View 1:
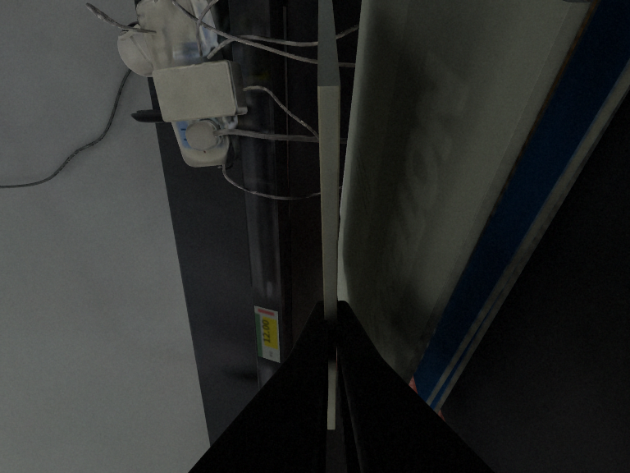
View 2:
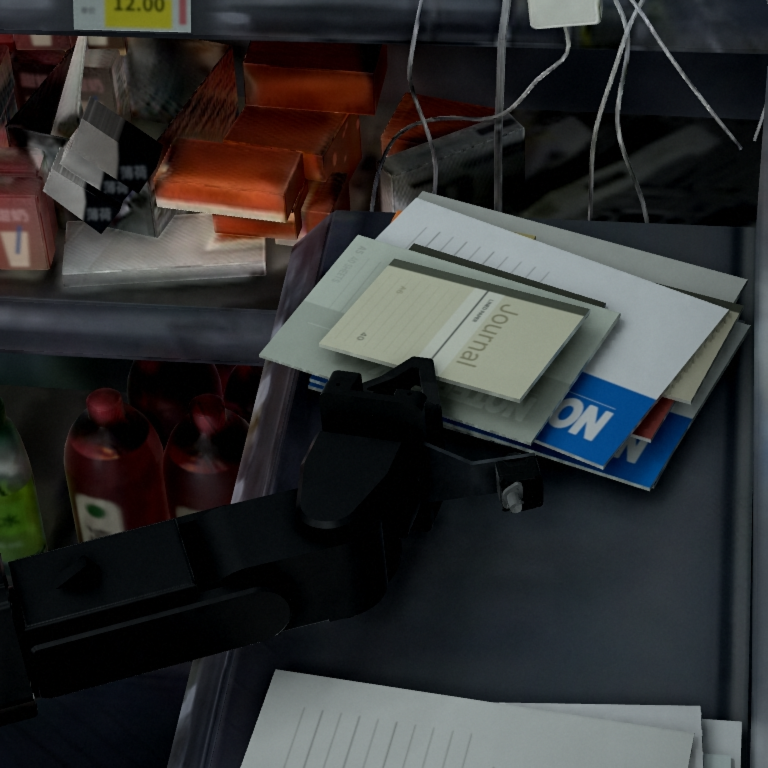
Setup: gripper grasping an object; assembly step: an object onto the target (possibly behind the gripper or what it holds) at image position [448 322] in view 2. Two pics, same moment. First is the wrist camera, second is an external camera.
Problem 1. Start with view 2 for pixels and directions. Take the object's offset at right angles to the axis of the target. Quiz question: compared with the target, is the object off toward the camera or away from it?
Toward it
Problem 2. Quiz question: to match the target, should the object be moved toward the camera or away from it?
Away from it
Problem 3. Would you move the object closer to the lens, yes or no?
No
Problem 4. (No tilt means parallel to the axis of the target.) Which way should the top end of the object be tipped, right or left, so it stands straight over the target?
It should be tipped right.
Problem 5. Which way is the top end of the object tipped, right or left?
It's tipped left.
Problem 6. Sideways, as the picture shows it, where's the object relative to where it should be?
Too far right
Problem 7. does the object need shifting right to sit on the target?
no
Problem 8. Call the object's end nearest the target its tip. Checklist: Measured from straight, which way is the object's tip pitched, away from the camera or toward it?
The tip is pitched 4° toward the camera.
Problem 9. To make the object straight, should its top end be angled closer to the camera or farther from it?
It should be angled closer to the camera.
